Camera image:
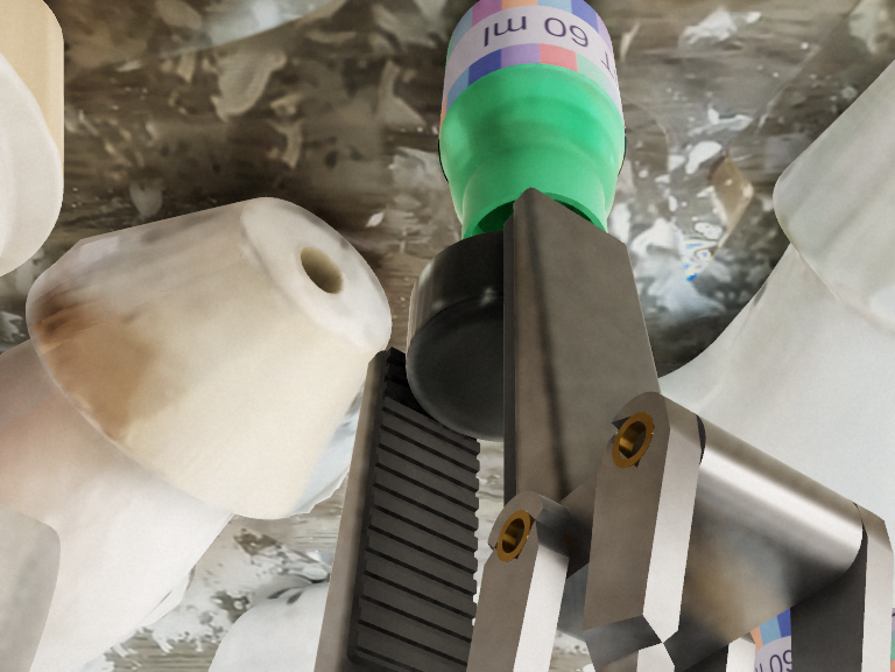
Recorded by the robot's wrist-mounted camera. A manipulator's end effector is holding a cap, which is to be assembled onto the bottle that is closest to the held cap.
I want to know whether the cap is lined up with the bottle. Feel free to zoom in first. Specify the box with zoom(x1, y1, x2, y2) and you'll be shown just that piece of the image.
zoom(380, 100, 730, 450)
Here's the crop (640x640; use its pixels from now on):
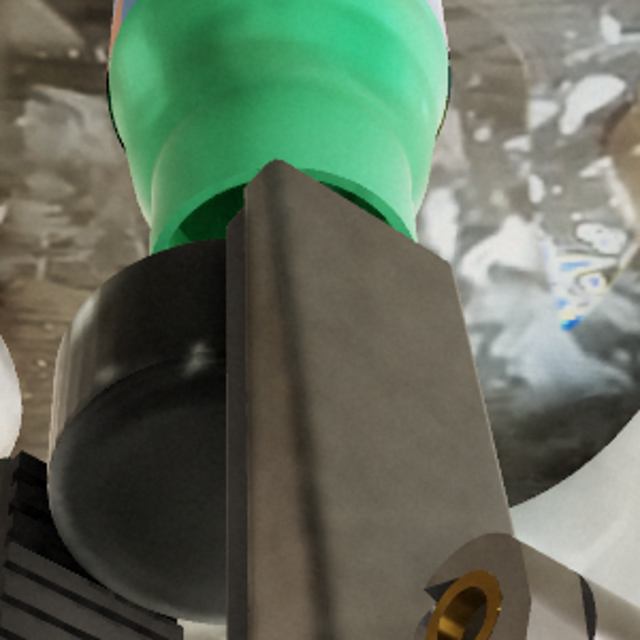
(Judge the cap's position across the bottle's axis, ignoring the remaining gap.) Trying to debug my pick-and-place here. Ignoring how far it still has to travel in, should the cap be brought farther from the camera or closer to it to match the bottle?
Closer
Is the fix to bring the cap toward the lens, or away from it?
Toward the lens, 2 mm.
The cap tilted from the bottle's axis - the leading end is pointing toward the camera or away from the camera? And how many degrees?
0 degrees
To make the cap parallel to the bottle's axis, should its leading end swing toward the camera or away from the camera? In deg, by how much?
0 degrees
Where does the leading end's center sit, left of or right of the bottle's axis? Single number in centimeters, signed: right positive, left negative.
-0.5
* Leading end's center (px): (235, 382)
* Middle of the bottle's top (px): (283, 281)
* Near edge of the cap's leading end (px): (231, 235)
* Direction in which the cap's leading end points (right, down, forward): [0.04, -0.66, 0.75]
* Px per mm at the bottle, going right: 9.7
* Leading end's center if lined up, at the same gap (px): (286, 365)
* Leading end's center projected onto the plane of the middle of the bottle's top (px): (235, 298)
